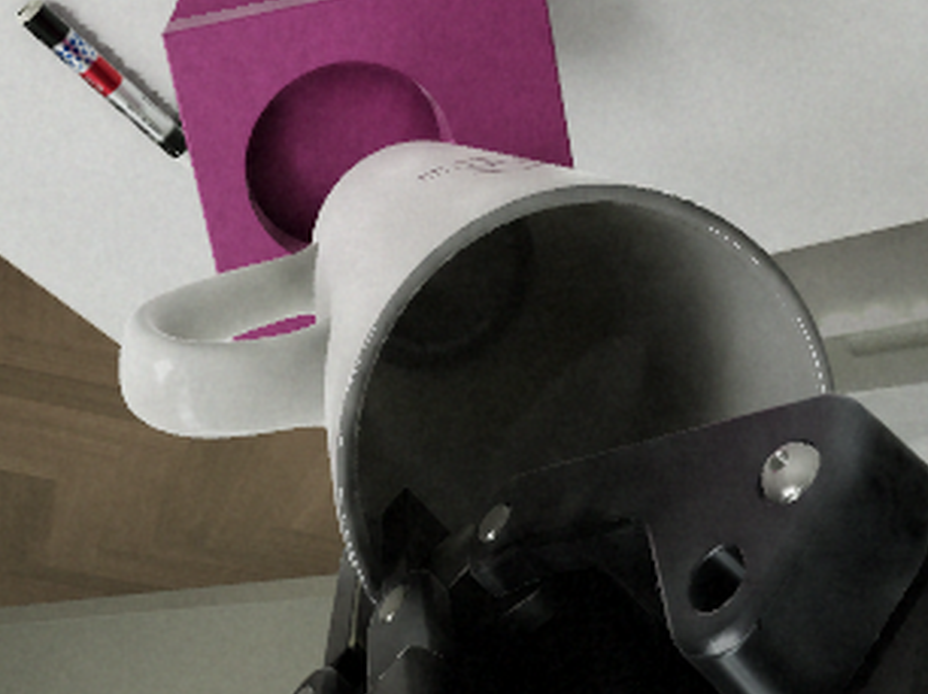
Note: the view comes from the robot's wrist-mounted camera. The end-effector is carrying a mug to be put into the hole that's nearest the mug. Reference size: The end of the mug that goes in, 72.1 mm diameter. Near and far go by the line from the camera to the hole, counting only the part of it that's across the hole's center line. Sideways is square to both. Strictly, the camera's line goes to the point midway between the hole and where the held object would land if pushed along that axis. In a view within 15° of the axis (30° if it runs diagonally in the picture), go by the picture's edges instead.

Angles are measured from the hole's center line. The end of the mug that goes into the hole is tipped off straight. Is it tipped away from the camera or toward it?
away
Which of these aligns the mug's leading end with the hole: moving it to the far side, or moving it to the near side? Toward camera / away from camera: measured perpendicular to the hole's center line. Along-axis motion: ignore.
near side
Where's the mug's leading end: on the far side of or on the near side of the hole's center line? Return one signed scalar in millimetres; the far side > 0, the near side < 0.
25.4
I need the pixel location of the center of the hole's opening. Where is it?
[351, 166]
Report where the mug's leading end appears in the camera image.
[422, 252]
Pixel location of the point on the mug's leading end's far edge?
[478, 346]
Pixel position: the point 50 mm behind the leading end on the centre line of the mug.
[466, 301]
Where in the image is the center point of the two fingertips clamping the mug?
[415, 561]
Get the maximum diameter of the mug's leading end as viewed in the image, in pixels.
227 px
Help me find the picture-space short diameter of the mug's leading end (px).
216 px
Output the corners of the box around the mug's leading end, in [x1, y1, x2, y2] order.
[310, 140, 529, 365]
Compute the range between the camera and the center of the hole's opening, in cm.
28.6 cm
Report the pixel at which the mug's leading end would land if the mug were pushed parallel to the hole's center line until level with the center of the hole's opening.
[400, 217]
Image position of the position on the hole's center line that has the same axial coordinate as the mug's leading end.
[367, 195]
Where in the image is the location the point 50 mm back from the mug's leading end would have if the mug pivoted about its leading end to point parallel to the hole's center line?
[469, 328]
